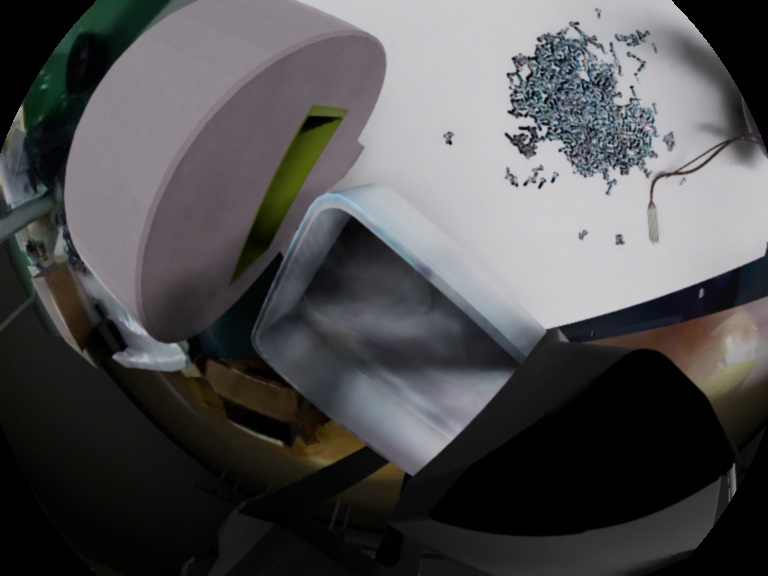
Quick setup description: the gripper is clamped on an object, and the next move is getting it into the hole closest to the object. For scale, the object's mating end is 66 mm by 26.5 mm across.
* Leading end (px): x=299, y=266
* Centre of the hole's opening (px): x=280, y=199
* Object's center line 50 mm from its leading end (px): x=424, y=372
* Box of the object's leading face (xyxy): [249, 180, 368, 340]
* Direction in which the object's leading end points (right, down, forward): [-0.76, -0.65, 0.00]
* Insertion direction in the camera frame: [-0.79, -0.58, -0.19]
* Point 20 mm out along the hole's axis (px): x=325, y=231
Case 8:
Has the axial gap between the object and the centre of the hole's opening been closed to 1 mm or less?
No
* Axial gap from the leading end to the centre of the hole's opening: 21.1 mm
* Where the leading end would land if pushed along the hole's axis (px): x=247, y=227
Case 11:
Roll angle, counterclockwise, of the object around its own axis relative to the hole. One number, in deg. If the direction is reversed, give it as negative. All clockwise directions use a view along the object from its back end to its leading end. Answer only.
0
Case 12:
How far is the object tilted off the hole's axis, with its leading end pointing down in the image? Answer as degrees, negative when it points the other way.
-5
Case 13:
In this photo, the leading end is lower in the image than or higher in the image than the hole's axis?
Lower
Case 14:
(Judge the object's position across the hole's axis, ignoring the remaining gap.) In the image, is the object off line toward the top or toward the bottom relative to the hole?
Toward the bottom
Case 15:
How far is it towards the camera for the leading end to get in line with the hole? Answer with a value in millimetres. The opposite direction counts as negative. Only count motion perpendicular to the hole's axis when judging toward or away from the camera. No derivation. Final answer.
-11.5
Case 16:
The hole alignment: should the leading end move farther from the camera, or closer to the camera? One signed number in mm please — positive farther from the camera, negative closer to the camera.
11.5
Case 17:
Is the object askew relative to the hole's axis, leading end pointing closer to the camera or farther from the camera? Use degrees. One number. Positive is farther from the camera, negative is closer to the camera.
11
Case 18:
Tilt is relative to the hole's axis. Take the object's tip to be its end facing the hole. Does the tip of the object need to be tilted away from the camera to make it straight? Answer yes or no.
no
